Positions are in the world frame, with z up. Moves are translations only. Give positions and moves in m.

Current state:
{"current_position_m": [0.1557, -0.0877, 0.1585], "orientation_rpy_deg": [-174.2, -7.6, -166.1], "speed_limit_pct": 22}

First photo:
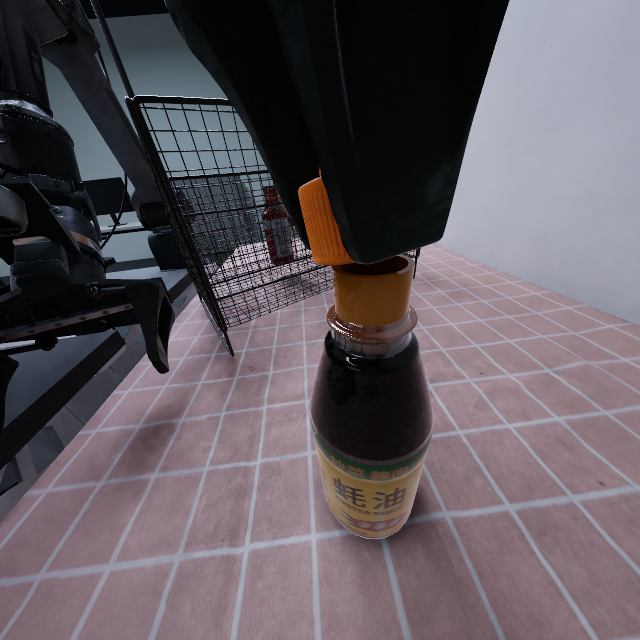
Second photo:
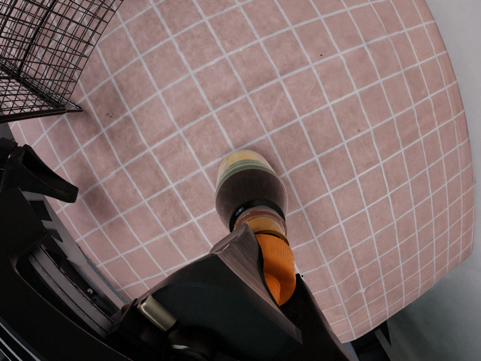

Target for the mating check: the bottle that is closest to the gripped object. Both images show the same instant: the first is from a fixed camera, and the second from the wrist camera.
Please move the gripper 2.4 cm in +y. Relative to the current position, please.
[0.0000, 0.0240, 0.0000]

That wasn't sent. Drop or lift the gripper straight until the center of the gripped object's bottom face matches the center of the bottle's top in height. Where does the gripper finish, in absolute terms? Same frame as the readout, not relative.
[0.1557, -0.0877, 0.1533]
